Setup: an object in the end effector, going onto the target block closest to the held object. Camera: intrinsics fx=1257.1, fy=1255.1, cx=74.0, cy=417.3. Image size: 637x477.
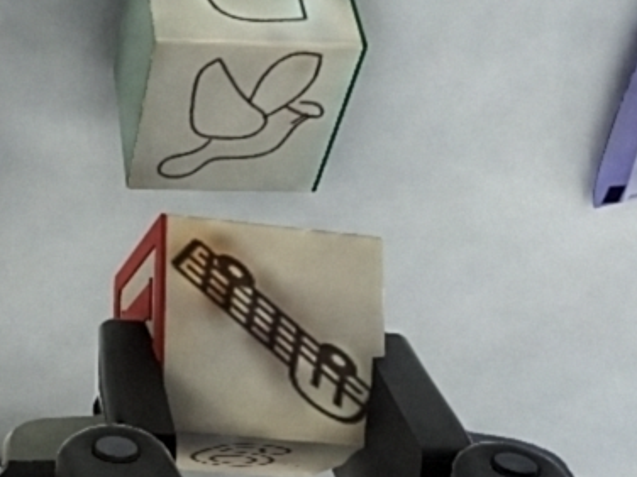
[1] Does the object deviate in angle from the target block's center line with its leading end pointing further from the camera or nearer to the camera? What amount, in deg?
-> nearer, 21°
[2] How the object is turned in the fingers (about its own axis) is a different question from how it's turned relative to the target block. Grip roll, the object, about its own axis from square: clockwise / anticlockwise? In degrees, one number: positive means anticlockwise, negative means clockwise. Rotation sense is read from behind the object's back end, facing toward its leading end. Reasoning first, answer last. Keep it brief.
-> Across its leading end, its midline runs from (135, 246) to (343, 268)
Square in the fingers, that would run from (133, 250) to (347, 264)
So it's rolled about 7° clockwise
Final answer: -7
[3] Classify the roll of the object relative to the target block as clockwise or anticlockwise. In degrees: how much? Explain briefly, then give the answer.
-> Across its leading end, its midline runs from (135, 246) to (343, 268)
Matched to the target block, that would run from (133, 248) to (345, 265)
So it's rolled about 4° clockwise
Final answer: clockwise, 4°
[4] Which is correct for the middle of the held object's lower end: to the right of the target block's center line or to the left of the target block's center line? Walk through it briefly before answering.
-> Leading end at (240, 257), target block at (240, 122)
Gap along the axis ≈ 24.5 mm
Pushed straight on, it lands at (217, 138)
Its miss has a component of 26.4 px to the left
Scale that way ≈ 6.64 px/mm
Offset = 26.4 / 6.64 = 4.0 mm
Final answer: left
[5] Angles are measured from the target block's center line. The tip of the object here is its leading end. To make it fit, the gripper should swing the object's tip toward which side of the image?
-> Left
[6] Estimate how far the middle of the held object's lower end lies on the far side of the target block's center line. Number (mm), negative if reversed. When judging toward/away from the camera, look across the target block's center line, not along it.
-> 2.1
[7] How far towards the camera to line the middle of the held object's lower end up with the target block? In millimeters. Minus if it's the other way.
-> 2.1
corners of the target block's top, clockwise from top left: (153, 38), (369, 45), (316, 195), (125, 191)
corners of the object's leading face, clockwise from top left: (160, 211), (384, 235), (307, 295), (114, 276)
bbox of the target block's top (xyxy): [125, 38, 369, 195]
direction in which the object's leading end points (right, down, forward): [0.05, -0.98, 0.20]
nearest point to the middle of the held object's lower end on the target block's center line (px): (266, 241)
